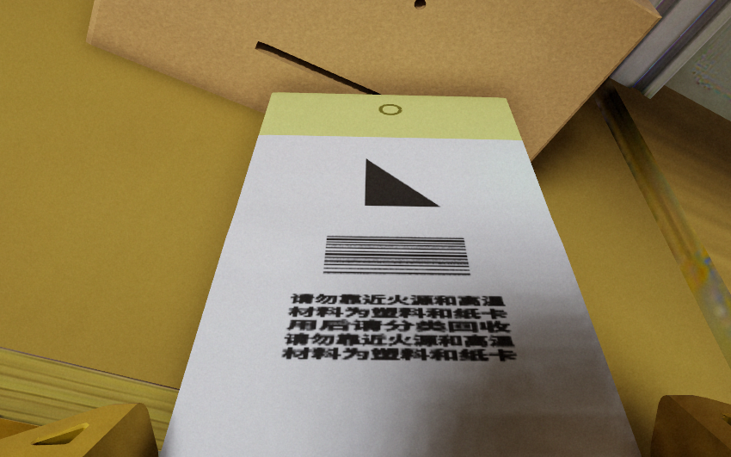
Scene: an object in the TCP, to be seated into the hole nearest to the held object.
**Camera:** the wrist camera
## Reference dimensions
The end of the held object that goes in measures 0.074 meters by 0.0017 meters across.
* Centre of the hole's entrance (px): (366, 92)
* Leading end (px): (389, 96)
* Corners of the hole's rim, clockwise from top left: (258, 40), (466, 131), (460, 138), (254, 49)
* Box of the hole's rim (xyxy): [254, 40, 466, 138]
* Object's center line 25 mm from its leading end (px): (391, 138)
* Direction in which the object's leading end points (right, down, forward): [-0.01, -0.60, 0.80]
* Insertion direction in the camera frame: [-0.02, -0.67, 0.74]
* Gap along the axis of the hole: 6 mm
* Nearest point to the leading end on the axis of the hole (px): (366, 104)
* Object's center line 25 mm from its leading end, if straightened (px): (391, 145)
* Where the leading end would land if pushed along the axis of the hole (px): (389, 84)

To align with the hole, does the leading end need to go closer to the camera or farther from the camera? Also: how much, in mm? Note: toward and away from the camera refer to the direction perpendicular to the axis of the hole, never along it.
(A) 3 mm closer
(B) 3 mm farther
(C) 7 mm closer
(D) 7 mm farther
B

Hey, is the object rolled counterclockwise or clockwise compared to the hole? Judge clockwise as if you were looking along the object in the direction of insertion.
Counterclockwise

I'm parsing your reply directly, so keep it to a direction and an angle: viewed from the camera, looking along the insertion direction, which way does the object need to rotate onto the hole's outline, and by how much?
clockwise 26°

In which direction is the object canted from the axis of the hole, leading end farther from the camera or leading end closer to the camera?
Farther

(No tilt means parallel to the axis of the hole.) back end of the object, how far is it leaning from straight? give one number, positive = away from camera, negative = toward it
-5°
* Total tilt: 6°
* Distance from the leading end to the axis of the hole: 8 mm
